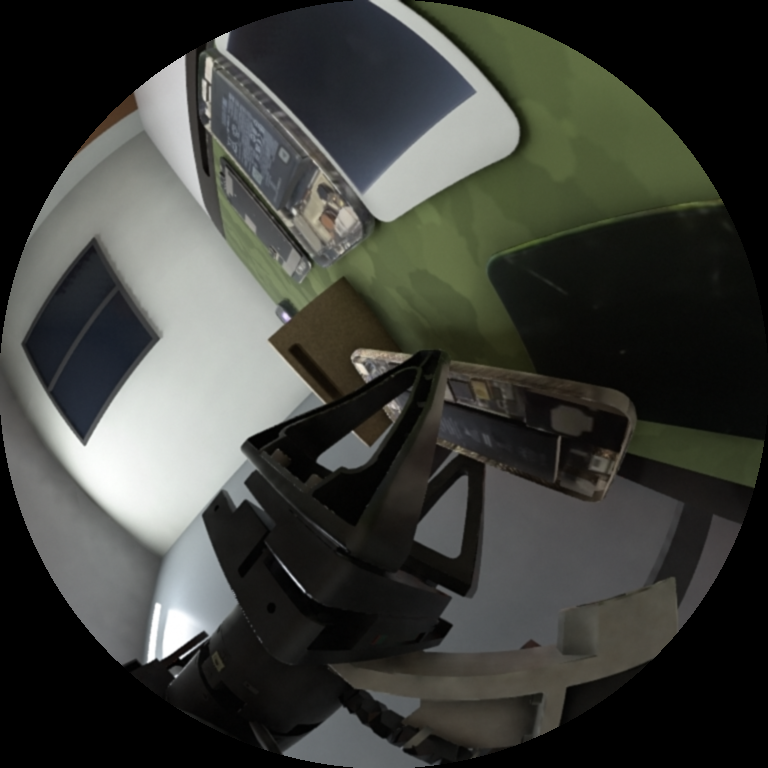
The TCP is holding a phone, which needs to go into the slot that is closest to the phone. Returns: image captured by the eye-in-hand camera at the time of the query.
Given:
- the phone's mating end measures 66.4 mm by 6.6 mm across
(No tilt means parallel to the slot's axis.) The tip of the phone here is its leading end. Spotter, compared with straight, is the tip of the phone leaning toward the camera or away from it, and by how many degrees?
Toward the camera, 13°

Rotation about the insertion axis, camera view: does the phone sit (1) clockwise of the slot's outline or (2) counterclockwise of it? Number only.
1

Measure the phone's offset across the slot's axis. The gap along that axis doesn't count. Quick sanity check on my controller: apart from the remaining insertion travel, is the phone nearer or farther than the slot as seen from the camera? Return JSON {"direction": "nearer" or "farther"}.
{"direction": "farther"}

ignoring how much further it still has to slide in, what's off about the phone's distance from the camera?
it's too far
